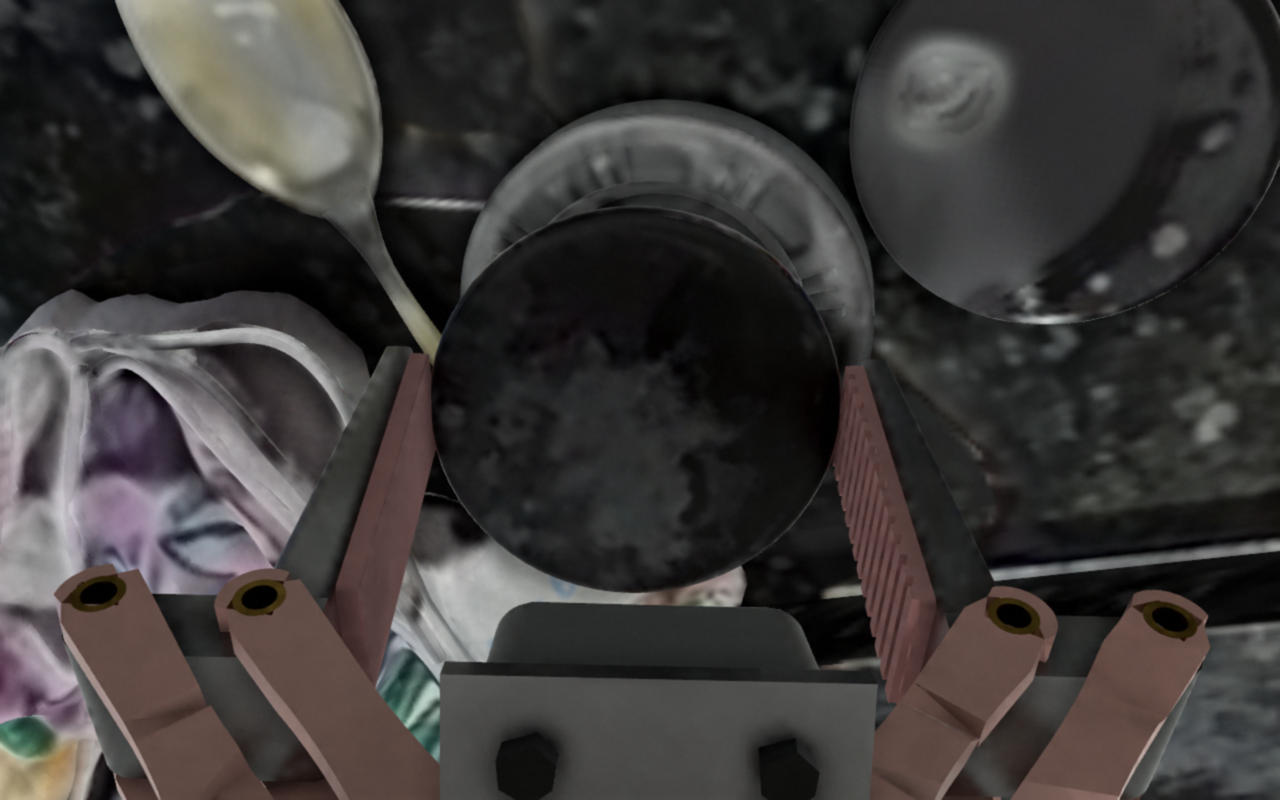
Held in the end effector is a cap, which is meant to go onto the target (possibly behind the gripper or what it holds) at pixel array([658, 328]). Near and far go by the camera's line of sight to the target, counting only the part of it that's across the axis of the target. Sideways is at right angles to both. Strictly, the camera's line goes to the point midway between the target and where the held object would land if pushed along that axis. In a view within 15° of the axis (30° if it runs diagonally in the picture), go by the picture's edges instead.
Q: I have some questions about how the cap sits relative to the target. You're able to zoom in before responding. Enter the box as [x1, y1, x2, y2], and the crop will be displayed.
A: [320, 0, 1030, 710]
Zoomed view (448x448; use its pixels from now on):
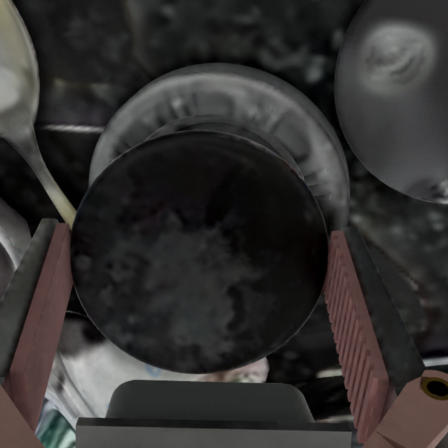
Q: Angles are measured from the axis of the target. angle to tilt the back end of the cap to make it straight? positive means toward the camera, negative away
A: -10°
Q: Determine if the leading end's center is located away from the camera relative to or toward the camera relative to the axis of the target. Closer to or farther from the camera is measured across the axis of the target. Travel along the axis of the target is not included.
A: away
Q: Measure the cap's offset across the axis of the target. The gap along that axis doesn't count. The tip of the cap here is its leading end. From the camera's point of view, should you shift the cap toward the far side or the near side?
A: The near side
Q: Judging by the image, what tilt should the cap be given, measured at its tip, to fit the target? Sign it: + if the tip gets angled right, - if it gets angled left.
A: 8°
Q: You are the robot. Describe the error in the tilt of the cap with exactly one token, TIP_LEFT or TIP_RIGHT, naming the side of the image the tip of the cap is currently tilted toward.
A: TIP_LEFT
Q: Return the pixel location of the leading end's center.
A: (199, 256)
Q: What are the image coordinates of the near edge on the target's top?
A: (261, 98)
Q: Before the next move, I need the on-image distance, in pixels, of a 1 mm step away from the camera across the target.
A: 3.1
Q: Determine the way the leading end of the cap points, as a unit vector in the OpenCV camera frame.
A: [-0.01, -0.36, 0.93]
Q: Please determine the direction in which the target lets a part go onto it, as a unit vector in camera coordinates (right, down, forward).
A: [0.19, -0.44, 0.88]
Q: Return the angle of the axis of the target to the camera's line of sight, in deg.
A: 25°
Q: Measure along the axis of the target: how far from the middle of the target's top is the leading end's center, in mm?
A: 18.1 mm
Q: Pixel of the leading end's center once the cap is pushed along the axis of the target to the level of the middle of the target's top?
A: (211, 229)
